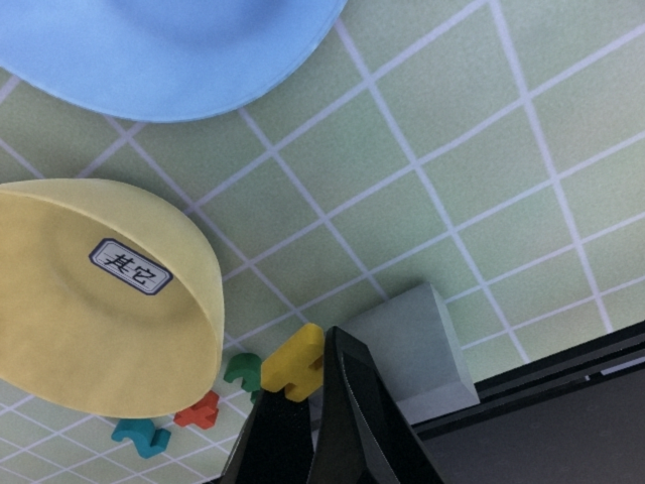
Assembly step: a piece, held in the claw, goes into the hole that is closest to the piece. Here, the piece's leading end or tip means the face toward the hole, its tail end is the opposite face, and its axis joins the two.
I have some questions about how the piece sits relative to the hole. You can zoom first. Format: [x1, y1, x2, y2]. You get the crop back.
[260, 310, 420, 470]
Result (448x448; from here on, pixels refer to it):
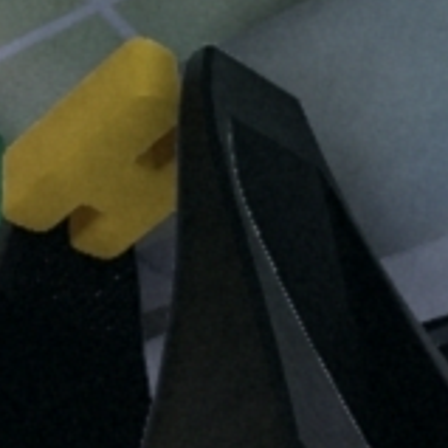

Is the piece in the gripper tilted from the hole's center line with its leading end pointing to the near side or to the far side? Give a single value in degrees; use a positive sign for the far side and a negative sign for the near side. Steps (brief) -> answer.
If it were straight, the piece would be seen about 52° from end-on
It's seen about 53° from end-on
Its tail end leans 53 - 52 = 1° to the far side, so its leading end points to the near side
So: -1

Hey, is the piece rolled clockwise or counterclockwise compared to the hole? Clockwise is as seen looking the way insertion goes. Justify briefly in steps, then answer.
Across its leading end, its midline runs from (108, 231) to (250, 118)
Matched to the hole, that would run from (108, 217) to (252, 132)
So it's rolled about 8° counterclockwise
So: Counterclockwise

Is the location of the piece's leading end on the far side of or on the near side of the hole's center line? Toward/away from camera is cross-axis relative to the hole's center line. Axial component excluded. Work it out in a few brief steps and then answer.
Leading end at (176, 176), hole at (210, 253)
Gap along the axis ≈ 16.1 mm
Pushed straight in, it lands at (236, 227)
Its miss has a component of 7.5 px to the near side
Scale that way ≈ 4.31 px/mm
Offset = 7.5 / 4.31 = 1.7 mm
So: Near side

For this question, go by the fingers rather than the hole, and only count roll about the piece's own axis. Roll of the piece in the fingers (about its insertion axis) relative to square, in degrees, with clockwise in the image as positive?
-4°

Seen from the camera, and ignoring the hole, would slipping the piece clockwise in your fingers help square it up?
Yes
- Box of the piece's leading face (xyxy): [106, 89, 257, 263]
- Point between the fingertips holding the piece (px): (149, 139)
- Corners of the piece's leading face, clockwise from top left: (106, 201), (243, 89), (257, 148), (111, 263)
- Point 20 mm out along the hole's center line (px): (133, 190)
